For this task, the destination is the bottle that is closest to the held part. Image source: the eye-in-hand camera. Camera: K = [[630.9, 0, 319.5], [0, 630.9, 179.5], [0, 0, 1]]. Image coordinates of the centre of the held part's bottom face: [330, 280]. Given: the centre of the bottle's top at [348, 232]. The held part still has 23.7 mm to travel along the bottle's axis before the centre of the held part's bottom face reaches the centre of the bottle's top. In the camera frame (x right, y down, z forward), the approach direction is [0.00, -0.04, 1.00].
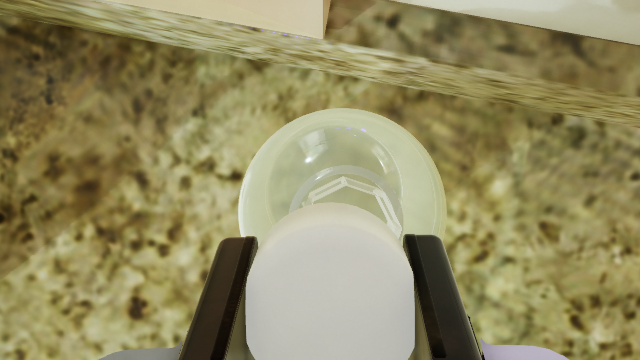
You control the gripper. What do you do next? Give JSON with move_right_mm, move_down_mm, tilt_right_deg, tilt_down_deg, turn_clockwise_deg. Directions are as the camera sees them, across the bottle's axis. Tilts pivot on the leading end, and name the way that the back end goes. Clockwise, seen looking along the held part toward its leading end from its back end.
{"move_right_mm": 4.1, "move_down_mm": -5.6, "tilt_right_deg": 0, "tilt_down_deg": -6, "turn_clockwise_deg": 0}
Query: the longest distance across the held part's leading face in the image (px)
159 px
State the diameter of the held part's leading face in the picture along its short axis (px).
153 px
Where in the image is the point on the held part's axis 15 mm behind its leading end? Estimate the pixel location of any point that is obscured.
[331, 308]
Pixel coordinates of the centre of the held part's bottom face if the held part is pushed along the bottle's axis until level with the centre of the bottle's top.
[329, 258]
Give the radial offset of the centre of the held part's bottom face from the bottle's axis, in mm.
7.0 mm
